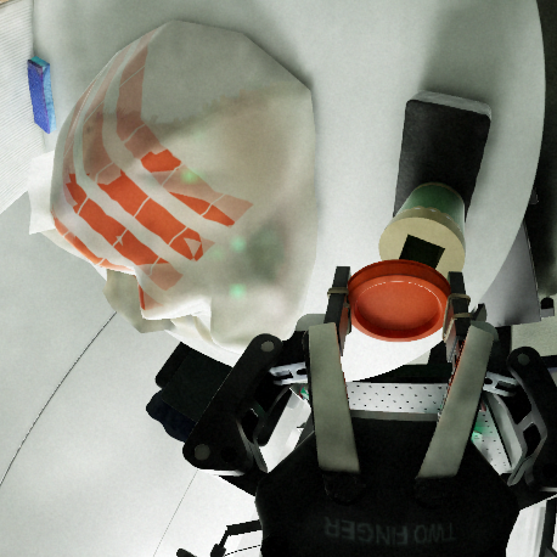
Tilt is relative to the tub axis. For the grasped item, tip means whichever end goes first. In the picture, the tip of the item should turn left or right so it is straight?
right
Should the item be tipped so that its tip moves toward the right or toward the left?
Its tip should move toward the right.
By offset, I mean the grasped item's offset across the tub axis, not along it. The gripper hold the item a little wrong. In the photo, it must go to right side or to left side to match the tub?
Right side
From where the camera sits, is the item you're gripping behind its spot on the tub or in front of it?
Behind
